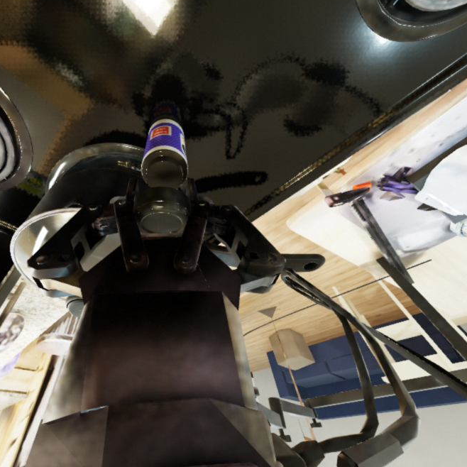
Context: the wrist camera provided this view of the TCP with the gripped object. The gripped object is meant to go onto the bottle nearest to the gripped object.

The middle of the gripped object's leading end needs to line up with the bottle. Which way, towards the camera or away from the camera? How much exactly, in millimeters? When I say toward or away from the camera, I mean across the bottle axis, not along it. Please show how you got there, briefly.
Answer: Leading end at [162, 205], bottle at [164, 178]
Gap along the axis ≈ 37.7 mm
Pushed straight on, it lands at [163, 180]
Its miss has a component of 2.0 px away from the camera
Scale that way ≈ 0.95 px/mm
Offset = 2.0 / 0.95 = 2.1 mm
Answer: Towards, 2.1 mm
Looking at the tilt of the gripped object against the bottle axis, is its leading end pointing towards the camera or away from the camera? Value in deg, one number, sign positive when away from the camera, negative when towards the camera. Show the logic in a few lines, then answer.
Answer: Leading end at [162, 205]
10 mm back along its center line: [162, 215]
If it were straight, that would be at [162, 213]
The difference has a component of 2.7 px away from the camera
At about 1.02 px/mm, that's 2.7 / 1.02 = 2.6 mm
Its back end leans asin(2.6 / 10) = 15° that way, so its leading end points towards the camera
Answer: -15
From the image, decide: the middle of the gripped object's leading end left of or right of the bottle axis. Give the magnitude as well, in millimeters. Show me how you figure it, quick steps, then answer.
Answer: Leading end at [162, 205], bottle at [164, 178]
Gap along the axis ≈ 37.7 mm
Pushed straight on, it lands at [163, 180]
Its miss has a component of 0.7 px left
Scale that way ≈ 1.1 px/mm
Offset = 0.7 / 1.1 = 0.6 mm
Answer: Left, 0.6 mm
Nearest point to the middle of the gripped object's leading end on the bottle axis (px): [163, 203]
